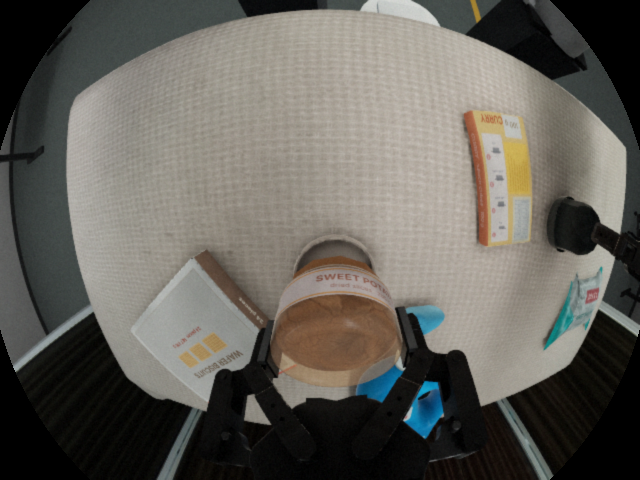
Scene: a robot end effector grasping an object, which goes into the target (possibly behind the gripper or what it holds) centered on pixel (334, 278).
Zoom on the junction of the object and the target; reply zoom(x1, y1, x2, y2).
zoom(270, 220, 460, 410)
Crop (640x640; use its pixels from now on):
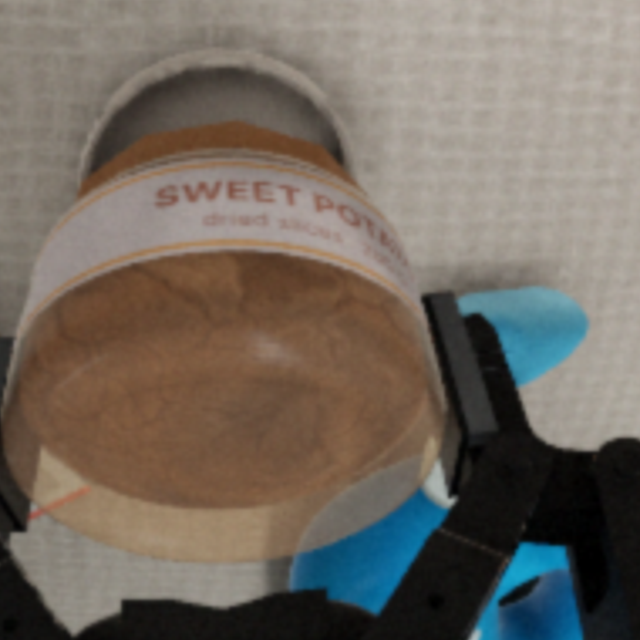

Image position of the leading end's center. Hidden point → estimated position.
(220, 255)

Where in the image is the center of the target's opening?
(218, 196)

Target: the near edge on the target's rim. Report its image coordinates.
(211, 66)

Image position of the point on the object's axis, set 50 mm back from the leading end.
(223, 425)

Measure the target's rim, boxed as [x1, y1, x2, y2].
[86, 67, 350, 308]

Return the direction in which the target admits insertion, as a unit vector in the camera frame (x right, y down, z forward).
[0.04, -0.25, 0.97]

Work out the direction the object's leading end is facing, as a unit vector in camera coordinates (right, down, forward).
[0.04, -0.47, 0.88]

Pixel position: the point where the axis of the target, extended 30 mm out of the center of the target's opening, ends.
(221, 244)

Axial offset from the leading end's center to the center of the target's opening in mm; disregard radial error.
42 mm

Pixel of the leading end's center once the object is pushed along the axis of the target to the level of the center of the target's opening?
(217, 185)

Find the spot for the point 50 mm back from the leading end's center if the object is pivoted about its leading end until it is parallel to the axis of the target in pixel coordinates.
(226, 384)

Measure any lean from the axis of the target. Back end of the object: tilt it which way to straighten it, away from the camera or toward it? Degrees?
Toward the camera, 13°

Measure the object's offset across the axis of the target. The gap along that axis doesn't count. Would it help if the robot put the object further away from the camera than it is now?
Yes

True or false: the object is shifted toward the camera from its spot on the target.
True
